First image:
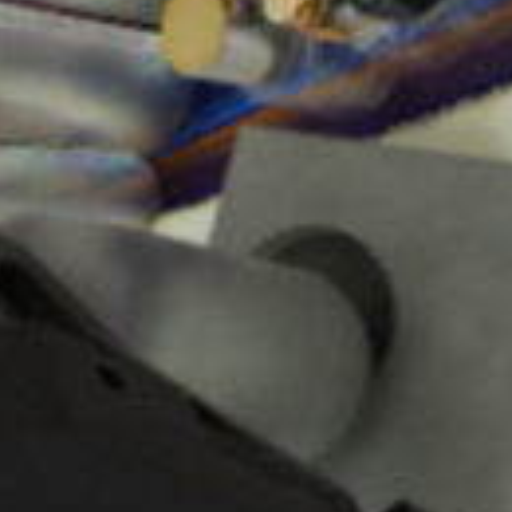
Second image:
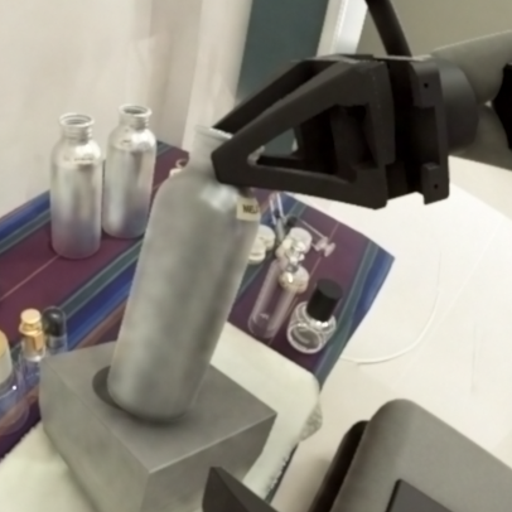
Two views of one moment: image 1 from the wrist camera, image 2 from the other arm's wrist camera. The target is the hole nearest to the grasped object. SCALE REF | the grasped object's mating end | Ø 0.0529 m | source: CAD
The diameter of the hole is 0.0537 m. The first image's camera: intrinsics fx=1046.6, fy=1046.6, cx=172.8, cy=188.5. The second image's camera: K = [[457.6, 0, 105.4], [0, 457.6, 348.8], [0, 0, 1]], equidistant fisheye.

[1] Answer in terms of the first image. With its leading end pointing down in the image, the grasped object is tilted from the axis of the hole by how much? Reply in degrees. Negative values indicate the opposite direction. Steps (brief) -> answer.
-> Leading end at (284, 363)
50 mm back along its center line: (197, 360)
If it were straight, that would be at (191, 339)
The difference has a component of 18.3 px down in the image
At about 4.23 px/mm, that's 18.3 / 4.23 = 4.3 mm
Its rear end leans asin(4.3 / 50) = 5° that way, so its leading end points up in the image
Answer: -5

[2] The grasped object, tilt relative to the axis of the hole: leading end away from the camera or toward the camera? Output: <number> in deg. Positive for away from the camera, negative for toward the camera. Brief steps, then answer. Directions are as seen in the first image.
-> If it were straight, the grasped object would be seen about 27° from end-on
It's seen about 24° from end-on
Its rear end leans 27 - 24 = 3° toward the camera, so its leading end points away from the camera
Answer: 3
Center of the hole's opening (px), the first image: (303, 317)
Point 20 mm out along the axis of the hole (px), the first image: (271, 306)
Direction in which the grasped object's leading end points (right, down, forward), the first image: [0.50, 0.15, 0.85]
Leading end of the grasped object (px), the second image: (150, 392)
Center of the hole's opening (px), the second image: (135, 386)
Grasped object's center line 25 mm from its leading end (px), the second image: (161, 358)
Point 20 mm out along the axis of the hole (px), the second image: (140, 359)
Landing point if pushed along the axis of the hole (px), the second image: (148, 398)
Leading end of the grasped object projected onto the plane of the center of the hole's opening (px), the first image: (290, 364)

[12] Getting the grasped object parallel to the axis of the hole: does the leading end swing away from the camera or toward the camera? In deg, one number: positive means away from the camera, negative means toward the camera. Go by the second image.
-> -1
